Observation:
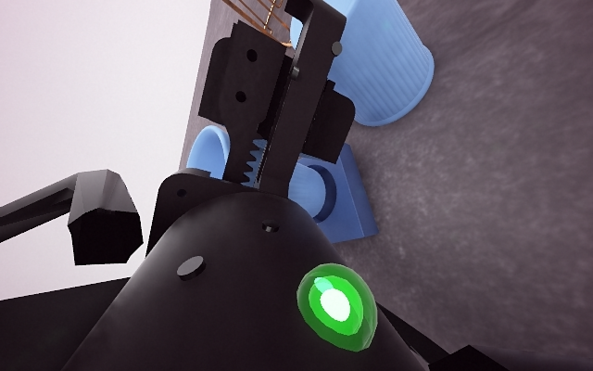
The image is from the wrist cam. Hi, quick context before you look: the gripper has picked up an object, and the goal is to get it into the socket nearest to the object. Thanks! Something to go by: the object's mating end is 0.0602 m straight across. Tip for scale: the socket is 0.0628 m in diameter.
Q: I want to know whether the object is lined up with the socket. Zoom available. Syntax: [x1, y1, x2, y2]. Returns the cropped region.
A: [270, 140, 390, 260]
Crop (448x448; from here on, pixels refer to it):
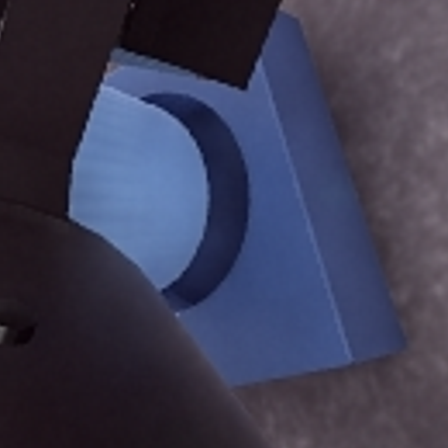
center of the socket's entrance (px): (154,201)
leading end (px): (132,200)
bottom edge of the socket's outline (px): (146,312)
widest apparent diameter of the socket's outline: 222 px
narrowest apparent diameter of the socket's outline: 169 px
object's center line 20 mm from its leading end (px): (82,196)
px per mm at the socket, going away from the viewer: 2.7
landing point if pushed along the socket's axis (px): (141,200)

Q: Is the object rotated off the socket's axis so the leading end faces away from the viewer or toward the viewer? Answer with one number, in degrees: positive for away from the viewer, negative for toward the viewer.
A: 0

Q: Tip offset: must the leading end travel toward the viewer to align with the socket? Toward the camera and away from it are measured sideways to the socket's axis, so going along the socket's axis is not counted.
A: yes

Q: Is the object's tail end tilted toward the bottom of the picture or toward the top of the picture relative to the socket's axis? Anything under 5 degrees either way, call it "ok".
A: ok

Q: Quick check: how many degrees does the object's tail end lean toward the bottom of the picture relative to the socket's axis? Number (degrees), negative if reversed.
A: 0
